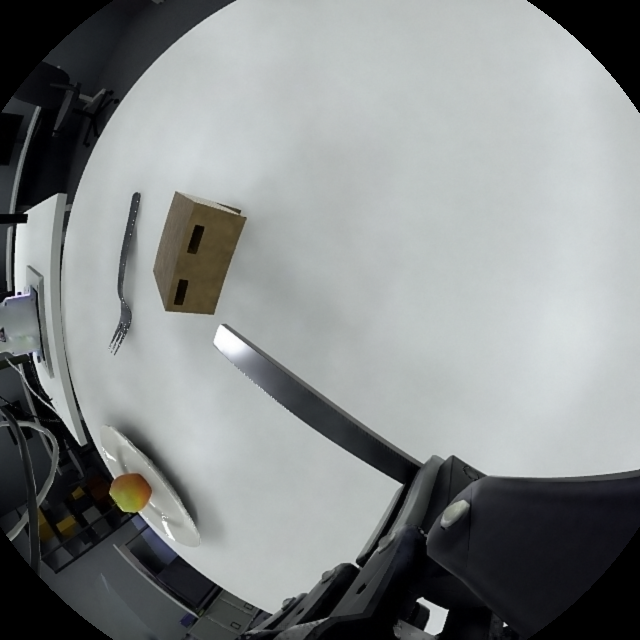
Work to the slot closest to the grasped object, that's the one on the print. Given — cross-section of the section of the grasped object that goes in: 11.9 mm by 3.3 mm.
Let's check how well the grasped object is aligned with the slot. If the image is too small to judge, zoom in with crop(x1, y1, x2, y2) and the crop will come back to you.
crop(130, 240, 310, 420)
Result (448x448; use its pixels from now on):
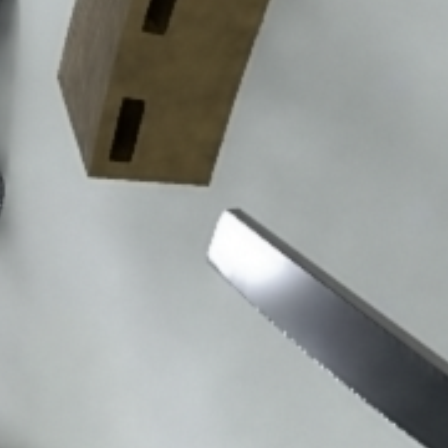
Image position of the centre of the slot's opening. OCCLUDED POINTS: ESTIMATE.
(127, 131)
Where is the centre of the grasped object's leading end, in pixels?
(221, 233)
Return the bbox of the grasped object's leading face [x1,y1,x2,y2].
[205, 205, 237, 260]
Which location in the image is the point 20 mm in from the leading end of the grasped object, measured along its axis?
(308, 305)
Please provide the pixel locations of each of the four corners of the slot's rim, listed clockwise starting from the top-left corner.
(123, 97), (146, 100), (131, 163), (108, 161)
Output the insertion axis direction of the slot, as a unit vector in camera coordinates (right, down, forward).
[-0.62, -0.50, 0.60]
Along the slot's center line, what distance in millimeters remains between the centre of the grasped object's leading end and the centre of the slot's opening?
35 mm
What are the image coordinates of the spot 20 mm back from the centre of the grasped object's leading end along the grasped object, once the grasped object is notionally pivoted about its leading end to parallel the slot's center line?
(272, 311)
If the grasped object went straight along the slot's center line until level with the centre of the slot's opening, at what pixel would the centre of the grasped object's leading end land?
(163, 138)
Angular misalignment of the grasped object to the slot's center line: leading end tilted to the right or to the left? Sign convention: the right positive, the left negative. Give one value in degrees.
-16.6
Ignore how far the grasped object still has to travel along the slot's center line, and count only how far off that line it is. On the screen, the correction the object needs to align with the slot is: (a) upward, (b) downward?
(a) upward
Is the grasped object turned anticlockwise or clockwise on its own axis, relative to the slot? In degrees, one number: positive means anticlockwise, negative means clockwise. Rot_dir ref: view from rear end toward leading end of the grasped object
-3.9
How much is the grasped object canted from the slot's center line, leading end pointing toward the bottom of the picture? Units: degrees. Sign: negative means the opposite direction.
-11.2
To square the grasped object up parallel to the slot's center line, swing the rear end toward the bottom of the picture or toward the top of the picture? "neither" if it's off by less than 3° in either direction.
up
